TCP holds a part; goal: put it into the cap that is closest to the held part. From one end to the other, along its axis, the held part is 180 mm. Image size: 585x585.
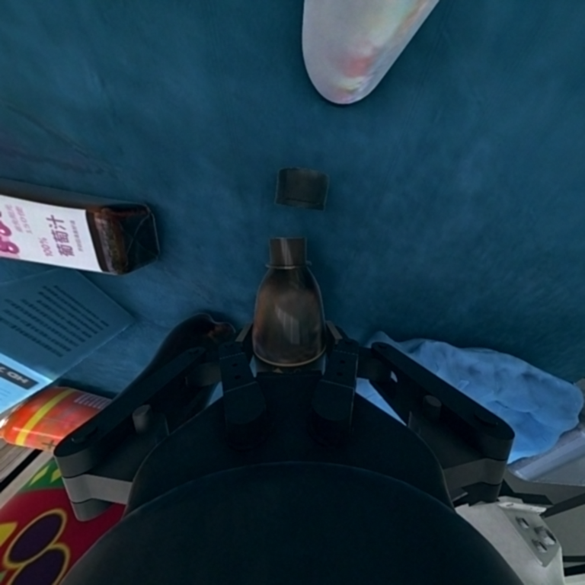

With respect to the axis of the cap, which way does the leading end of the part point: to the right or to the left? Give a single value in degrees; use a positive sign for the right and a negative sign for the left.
-9
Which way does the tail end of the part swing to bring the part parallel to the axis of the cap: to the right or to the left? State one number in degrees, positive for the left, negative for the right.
9
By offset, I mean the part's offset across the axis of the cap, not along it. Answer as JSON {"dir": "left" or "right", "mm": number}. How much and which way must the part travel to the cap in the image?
{"dir": "right", "mm": 5}
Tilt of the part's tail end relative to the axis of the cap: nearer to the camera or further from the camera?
Nearer
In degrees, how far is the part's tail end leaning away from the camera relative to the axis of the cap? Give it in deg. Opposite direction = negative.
-8
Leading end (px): (287, 237)
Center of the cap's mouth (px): (299, 207)
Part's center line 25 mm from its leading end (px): (288, 274)
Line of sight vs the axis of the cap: 90°
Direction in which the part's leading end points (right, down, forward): [-0.02, -0.95, -0.31]
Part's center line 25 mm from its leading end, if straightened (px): (283, 272)
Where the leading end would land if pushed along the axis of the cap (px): (291, 206)
